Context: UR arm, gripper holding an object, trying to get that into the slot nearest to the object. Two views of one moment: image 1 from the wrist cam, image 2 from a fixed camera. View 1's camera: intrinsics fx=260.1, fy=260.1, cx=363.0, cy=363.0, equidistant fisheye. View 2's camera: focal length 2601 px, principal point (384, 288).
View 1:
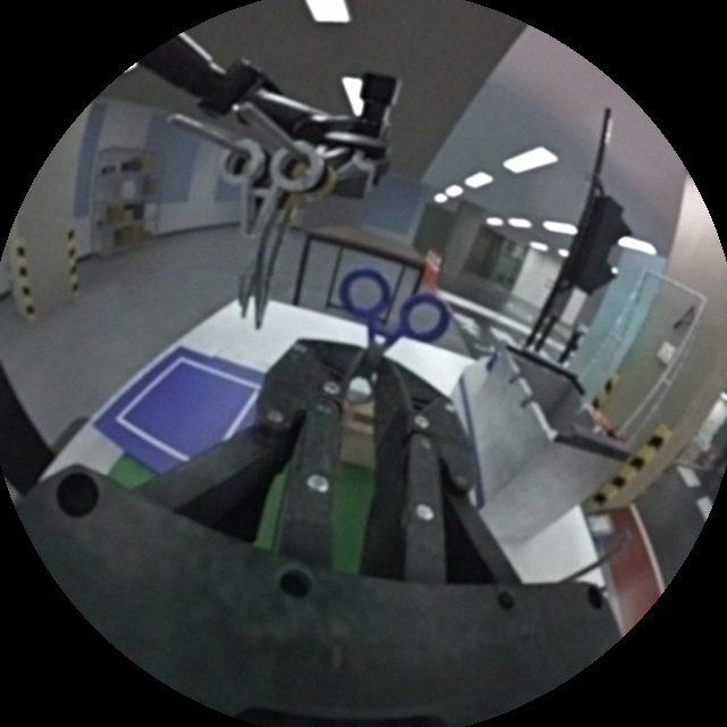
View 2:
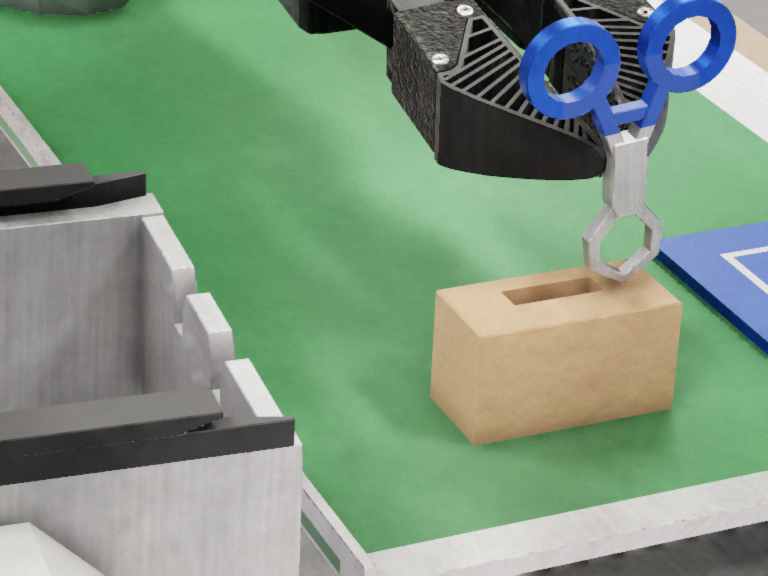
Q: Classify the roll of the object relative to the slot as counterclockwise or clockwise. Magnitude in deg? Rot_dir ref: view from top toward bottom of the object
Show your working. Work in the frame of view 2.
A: Across its bottom, its midline runs from (611, 281) to (630, 277)
Matched to the slot, that would run from (611, 281) to (630, 277)
So it's rolled about 0°
So: 0°
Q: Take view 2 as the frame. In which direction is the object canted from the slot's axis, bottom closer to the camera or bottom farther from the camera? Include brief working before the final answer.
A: If it were straight, the object would be seen about 64° from end-on
It's seen about 58° from end-on
Its top leans 64 - 58 = 6° closer to the camera, so its bottom points farther from the camera
So: farther
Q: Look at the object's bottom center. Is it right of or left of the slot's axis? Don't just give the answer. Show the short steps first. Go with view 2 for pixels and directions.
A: Bottom at (621, 279), slot at (552, 290)
Gap along the axis ≈ 3.7 mm
Pushed straight in, it lands at (619, 291)
Its miss has a component of 67.2 px right
Scale that way ≈ 3.67 px/mm
Offset = 67.2 / 3.67 = 18.3 mm
So: right
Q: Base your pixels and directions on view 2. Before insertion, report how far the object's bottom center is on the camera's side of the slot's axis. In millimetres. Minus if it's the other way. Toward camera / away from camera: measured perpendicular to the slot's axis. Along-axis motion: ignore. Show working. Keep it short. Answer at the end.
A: View 2: bottom at (621, 279), slot at (552, 290)
View 1: bottom at (351, 403), slot at (374, 421)
Let g be the gap along the axis, d the offset away from view 2's camera, and s the offset to the right in view 2
s ≈ 18.3 mm
In view 2 it looks 4.6 mm out along the axis: 0.89 g + 0.45 d - 0.01 s = 4.6
In view 1 it looks 4.8 mm out along the axis: 0.73 g - 0.64 d + 0.22 s = 4.8
Solving: g = 3.8 mm, d = 3.1 mm
So: -3.1
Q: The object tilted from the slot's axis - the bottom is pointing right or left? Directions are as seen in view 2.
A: right
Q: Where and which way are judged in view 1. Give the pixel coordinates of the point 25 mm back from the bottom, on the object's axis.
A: (365, 372)
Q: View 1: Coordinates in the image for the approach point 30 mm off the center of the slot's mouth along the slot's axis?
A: (389, 385)
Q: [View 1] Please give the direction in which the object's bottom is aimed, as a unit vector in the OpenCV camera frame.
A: [-0.36, 0.81, 0.46]
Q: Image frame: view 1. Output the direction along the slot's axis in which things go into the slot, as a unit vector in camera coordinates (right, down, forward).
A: [-0.26, 0.81, 0.52]
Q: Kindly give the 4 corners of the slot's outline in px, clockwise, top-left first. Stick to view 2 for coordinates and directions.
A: (500, 291), (589, 276), (604, 290), (514, 305)
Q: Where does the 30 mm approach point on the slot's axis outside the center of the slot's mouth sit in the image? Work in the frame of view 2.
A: (560, 191)
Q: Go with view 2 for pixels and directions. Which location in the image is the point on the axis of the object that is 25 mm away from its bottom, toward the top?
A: (623, 200)
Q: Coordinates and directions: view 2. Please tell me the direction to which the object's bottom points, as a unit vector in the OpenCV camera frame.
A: [0.02, 0.84, 0.54]
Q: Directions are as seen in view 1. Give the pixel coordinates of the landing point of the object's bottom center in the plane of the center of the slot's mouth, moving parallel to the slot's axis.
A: (349, 407)
